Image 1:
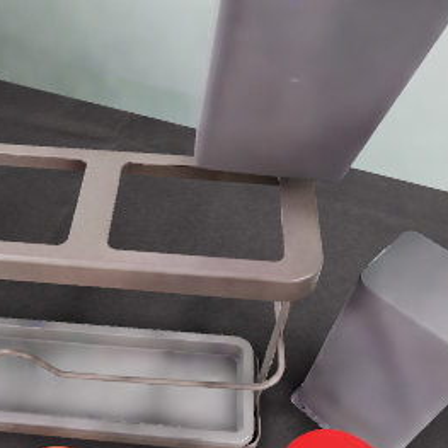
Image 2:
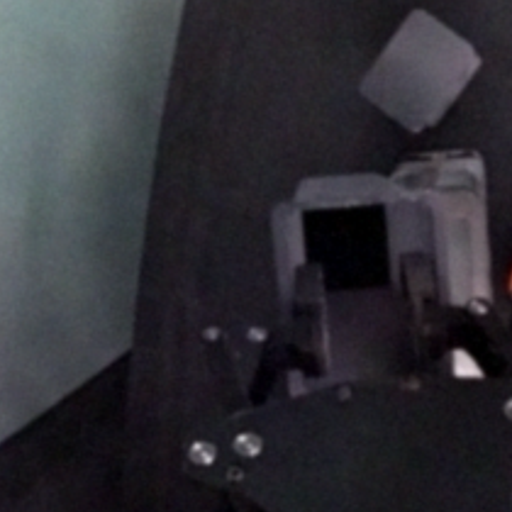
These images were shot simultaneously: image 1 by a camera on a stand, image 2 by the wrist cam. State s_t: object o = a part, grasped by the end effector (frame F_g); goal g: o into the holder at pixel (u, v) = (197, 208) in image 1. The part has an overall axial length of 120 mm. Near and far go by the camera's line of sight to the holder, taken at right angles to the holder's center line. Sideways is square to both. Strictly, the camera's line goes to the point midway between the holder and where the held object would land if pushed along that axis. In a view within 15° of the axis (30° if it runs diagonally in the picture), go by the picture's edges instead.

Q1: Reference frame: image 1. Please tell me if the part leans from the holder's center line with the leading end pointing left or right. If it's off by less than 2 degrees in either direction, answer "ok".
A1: left
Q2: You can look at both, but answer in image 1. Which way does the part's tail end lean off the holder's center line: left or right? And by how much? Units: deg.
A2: right, 5 degrees
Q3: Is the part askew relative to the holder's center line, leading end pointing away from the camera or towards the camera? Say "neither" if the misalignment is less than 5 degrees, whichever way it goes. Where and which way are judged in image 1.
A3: away
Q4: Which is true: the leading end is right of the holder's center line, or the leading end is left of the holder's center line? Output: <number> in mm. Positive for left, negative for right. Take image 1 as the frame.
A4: -22.7
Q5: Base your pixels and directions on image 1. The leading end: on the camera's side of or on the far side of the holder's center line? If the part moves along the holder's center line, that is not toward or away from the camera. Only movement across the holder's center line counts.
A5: far side
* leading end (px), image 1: (270, 130)
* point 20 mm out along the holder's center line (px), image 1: (201, 166)
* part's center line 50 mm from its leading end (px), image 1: (307, 31)
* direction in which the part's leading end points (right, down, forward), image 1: [-0.03, 0.37, 0.93]
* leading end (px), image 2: (345, 234)
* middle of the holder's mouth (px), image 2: (426, 277)
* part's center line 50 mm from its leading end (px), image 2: (351, 254)
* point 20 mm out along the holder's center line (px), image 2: (423, 290)
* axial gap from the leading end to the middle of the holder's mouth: 7.7 mm
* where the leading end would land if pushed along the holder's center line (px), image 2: (348, 230)
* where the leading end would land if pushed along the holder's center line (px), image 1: (266, 145)
